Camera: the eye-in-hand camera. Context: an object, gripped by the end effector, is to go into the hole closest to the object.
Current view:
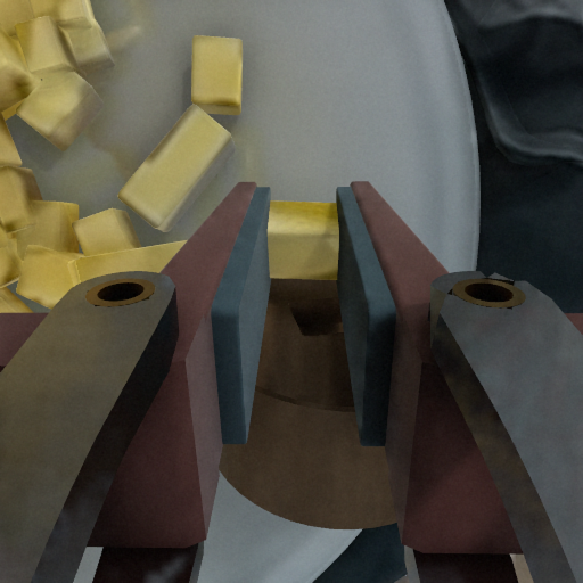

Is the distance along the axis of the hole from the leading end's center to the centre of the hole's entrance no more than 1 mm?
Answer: no
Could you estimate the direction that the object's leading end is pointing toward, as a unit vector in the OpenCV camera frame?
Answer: [-0.03, 0.77, 0.64]
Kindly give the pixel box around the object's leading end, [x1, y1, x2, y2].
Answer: [251, 244, 344, 282]
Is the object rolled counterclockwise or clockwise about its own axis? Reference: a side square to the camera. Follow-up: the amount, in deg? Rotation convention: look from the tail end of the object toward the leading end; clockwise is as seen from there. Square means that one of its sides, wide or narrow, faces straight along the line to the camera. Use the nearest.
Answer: 1 deg counterclockwise
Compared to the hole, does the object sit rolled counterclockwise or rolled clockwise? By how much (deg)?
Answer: 15 deg clockwise
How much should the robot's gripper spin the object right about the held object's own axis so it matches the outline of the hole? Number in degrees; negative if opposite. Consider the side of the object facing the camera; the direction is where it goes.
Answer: +15
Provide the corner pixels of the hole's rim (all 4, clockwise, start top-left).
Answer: [286, 302], [373, 293], [399, 325], [303, 337]
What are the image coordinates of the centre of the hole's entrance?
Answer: [341, 313]
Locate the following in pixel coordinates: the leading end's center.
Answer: [298, 262]
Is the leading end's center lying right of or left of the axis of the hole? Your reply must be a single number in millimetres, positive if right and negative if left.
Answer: -10.0
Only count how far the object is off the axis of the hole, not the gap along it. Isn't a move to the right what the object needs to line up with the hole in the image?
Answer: Yes
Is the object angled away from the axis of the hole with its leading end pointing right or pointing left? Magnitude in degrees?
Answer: 1 deg left
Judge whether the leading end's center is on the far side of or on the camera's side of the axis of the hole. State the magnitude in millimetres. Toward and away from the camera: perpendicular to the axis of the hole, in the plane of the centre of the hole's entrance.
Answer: 4.7 mm to the far side
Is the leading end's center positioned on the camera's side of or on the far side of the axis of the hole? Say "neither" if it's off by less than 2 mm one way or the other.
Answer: far side
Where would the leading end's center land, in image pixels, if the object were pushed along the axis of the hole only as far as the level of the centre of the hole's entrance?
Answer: [297, 300]
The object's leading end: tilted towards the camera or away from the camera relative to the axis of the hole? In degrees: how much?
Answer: 12 deg away
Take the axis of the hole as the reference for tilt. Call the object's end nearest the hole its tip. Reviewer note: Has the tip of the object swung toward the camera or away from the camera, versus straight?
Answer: The tip has swung 12° away from the camera.
